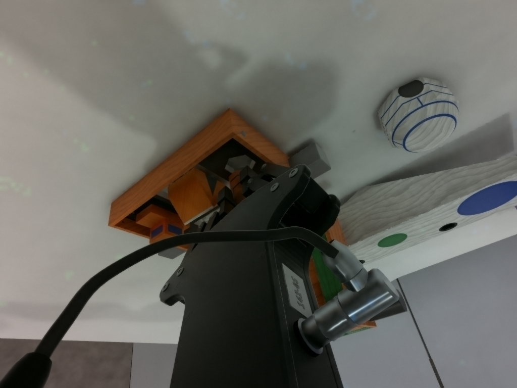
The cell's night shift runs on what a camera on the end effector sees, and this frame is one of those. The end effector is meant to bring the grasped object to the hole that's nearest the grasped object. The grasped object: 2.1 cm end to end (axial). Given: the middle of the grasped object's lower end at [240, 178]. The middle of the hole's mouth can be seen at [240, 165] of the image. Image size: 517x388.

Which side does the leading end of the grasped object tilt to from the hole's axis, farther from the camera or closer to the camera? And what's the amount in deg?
17° farther
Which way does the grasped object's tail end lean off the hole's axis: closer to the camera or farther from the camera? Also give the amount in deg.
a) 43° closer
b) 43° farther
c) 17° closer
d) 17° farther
c
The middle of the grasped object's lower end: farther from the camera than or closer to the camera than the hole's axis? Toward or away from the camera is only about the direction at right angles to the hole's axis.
Farther
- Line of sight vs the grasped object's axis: 36°
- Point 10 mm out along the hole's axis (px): [241, 177]
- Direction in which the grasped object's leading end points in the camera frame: [-0.24, -0.59, 0.77]
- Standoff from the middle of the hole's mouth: 2.5 mm
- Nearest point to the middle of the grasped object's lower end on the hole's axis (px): [240, 168]
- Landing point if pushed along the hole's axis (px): [239, 176]
